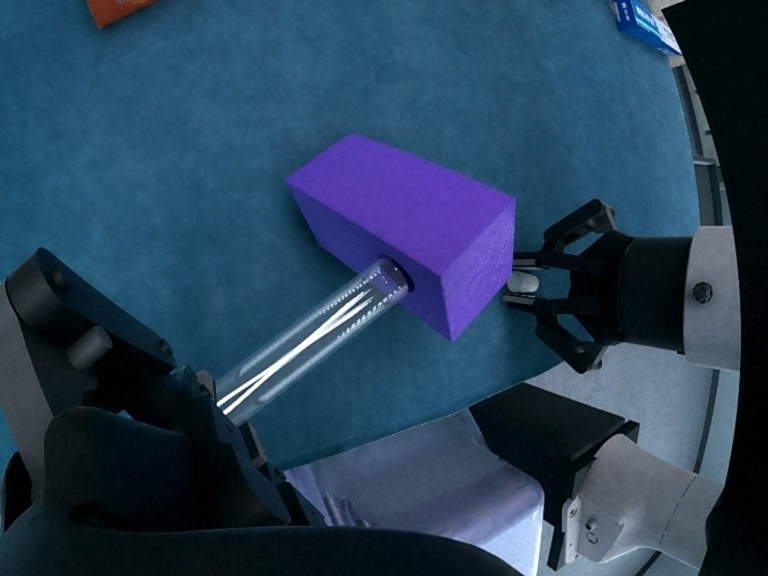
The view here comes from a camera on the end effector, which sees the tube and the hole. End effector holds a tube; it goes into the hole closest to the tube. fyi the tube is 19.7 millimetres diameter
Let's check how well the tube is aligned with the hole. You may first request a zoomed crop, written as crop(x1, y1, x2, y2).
crop(240, 200, 470, 430)
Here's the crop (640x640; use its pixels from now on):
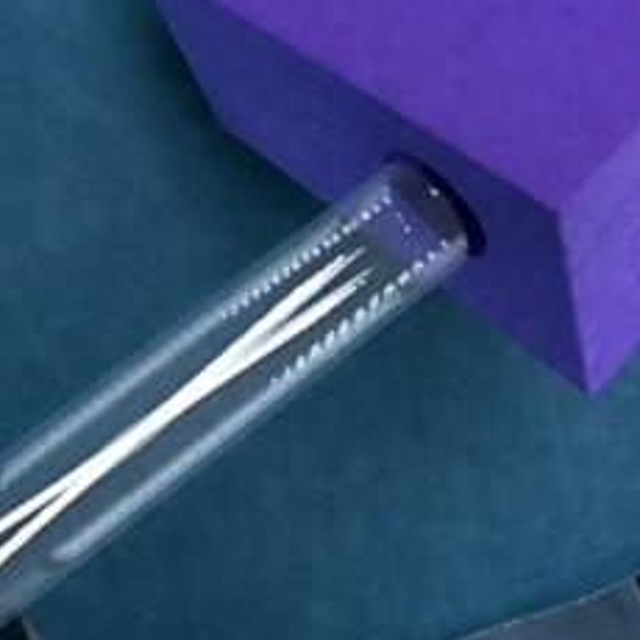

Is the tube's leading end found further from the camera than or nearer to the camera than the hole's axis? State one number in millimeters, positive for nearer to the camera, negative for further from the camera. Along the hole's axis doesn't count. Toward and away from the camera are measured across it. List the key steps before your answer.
Leading end at [426, 213], hole at [434, 203]
Gap along the axis ≈ 7.1 mm
Pushed straight in, it lands at [456, 185]
Its miss has a component of 28.3 px nearer to the camera
Scale that way ≈ 1.97 px/mm
Offset = 28.3 / 1.97 = 14.4 mm
=> +14.4

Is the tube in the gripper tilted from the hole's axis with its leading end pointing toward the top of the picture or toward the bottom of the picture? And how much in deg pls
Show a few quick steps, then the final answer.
Leading end at [426, 213]
50 mm back along its center line: [175, 405]
If it were straight, that would be at [195, 431]
The difference has a component of 32.2 px toward the top of the picture
At about 6.74 px/mm, that's 32.2 / 6.74 = 4.8 mm
Its back end leans asin(4.8 / 50) = 6° that way, so its leading end points toward the bottom of the picture
=> down, 6 degrees

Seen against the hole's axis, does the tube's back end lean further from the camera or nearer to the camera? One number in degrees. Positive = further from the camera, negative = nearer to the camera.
-5
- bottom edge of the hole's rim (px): [483, 255]
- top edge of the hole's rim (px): [385, 151]
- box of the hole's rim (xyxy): [384, 148, 487, 256]
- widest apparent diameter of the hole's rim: 143 px
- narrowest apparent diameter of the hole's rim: 46 px
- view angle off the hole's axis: 71 degrees
